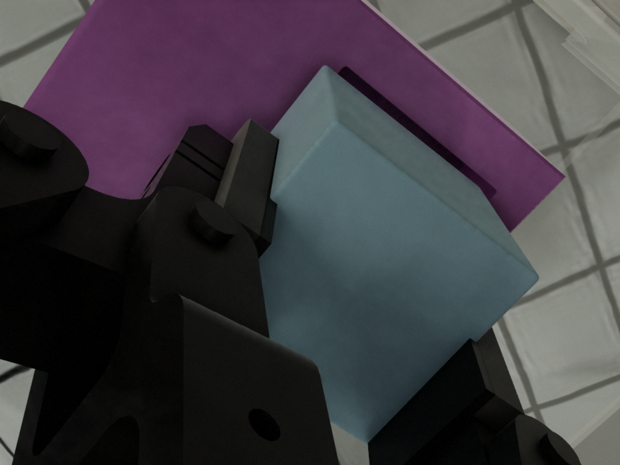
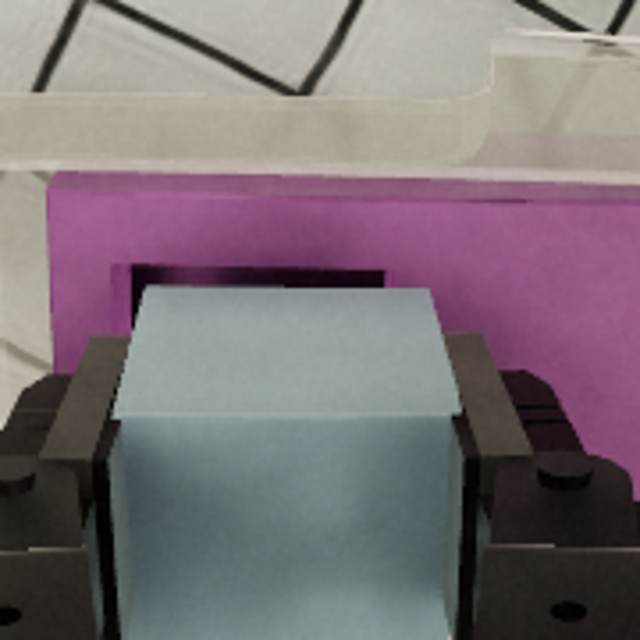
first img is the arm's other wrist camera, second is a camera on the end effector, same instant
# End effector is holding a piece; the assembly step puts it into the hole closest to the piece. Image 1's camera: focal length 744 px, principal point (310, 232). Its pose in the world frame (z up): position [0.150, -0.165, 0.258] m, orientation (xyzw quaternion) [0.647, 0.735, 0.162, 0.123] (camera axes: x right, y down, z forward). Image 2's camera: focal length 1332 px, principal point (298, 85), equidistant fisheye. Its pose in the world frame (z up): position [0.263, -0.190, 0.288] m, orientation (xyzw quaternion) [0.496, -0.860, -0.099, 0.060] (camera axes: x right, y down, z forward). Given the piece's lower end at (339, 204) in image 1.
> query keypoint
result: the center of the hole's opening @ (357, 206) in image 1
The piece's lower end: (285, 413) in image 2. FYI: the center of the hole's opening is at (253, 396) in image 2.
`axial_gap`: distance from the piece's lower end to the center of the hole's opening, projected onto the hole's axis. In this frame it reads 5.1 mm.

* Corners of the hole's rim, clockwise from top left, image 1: (344, 64), (498, 191), (367, 328), (216, 221)
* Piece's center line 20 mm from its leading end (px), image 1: (347, 252)
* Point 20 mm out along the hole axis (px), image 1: (368, 252)
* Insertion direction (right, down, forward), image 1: [-0.03, -0.40, 0.92]
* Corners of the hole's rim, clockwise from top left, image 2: (110, 263), (400, 269), (386, 516), (118, 510)
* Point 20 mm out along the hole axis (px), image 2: (248, 472)
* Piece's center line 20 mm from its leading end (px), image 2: (286, 492)
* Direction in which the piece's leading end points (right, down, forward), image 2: [-0.01, -0.22, 0.97]
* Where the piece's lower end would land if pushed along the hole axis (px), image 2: (286, 395)
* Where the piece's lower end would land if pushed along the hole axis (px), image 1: (337, 194)

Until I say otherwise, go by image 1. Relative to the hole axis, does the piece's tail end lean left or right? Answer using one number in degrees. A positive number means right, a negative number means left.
-0.5

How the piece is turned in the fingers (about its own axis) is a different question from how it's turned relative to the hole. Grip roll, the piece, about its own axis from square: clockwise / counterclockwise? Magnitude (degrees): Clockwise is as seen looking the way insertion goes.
1.0 deg clockwise

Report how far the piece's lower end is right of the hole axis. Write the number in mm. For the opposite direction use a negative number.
-3

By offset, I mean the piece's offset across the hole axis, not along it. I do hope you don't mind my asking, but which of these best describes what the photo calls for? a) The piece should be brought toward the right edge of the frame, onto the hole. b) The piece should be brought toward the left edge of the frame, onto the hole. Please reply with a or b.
a

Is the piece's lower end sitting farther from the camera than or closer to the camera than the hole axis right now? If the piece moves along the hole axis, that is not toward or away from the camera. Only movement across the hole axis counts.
Closer

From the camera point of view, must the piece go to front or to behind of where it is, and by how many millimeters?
To behind, 3 mm

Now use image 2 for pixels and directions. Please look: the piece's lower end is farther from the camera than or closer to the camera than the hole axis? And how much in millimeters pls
0 mm
